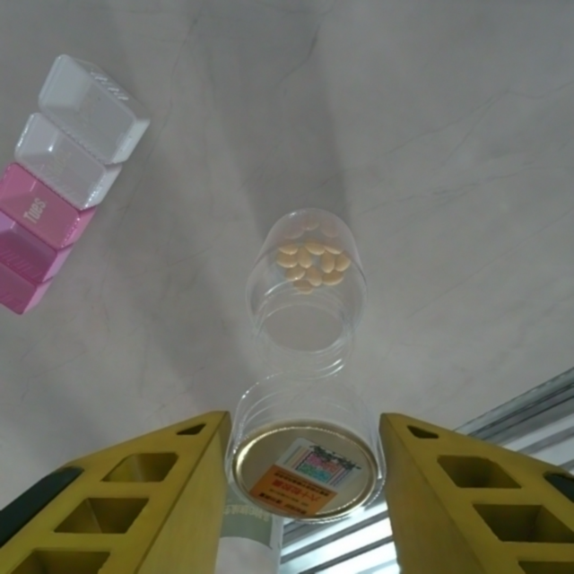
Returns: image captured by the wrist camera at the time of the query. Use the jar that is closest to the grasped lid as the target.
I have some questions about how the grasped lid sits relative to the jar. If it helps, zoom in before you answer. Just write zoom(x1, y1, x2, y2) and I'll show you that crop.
zoom(120, 230, 420, 530)
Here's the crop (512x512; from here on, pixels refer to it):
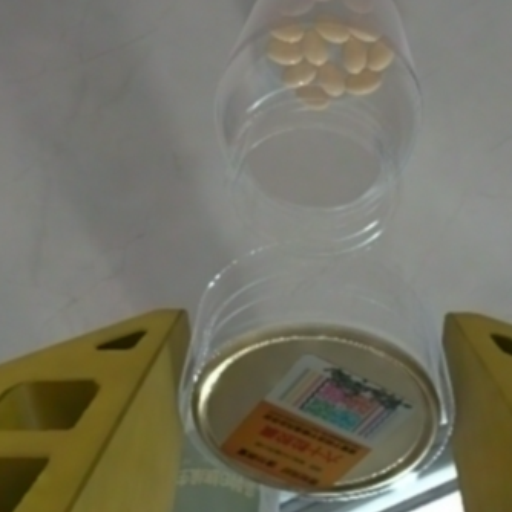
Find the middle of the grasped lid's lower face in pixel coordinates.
(315, 334)
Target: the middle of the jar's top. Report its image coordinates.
(310, 197)
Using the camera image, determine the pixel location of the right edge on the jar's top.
(398, 204)
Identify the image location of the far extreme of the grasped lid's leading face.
(309, 414)
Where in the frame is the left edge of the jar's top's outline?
(222, 190)
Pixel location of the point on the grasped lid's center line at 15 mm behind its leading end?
(314, 419)
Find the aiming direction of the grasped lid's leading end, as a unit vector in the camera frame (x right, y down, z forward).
[0.06, -0.43, 0.90]
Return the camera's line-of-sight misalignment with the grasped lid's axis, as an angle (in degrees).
47 degrees
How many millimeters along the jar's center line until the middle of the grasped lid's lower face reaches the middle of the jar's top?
23 mm
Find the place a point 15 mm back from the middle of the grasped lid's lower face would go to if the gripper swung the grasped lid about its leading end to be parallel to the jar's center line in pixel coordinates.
(310, 419)
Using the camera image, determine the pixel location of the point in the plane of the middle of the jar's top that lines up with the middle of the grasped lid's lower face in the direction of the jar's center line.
(320, 243)
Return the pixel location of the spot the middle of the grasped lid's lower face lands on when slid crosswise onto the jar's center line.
(302, 281)
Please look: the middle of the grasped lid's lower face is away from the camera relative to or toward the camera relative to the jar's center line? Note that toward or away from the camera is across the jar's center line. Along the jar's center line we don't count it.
Away
